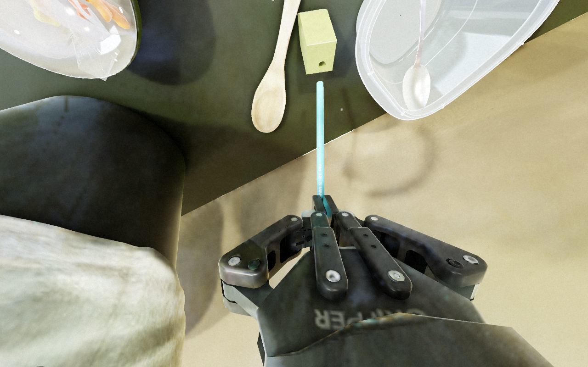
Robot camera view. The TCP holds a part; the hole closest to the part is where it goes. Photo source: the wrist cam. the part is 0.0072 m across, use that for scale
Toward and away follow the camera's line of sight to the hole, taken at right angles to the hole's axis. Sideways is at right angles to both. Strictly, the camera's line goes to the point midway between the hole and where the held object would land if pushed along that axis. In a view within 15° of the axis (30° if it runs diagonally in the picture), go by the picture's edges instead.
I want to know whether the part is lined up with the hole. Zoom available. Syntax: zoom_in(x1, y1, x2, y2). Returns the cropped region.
zoom_in(270, 20, 370, 120)
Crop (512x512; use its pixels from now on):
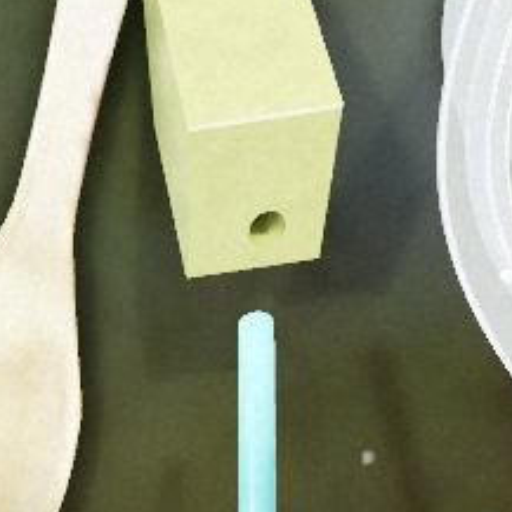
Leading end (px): (255, 321)
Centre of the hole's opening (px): (267, 229)
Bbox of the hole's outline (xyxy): [248, 210, 285, 246]
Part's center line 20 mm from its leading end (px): (256, 412)
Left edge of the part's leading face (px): (238, 324)
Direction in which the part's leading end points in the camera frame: [0.01, -0.99, 0.11]
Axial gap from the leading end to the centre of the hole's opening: 24.2 mm
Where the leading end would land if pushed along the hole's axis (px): (235, 236)
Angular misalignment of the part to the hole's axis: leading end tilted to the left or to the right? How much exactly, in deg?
Right, 11.9°
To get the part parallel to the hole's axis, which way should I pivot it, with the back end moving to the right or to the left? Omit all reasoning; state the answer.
Right
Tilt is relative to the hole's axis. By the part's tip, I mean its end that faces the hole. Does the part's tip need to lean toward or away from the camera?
It needs to lean away from the camera.
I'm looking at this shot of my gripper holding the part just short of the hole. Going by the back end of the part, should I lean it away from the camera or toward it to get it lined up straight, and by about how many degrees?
Toward the camera, 9.8°
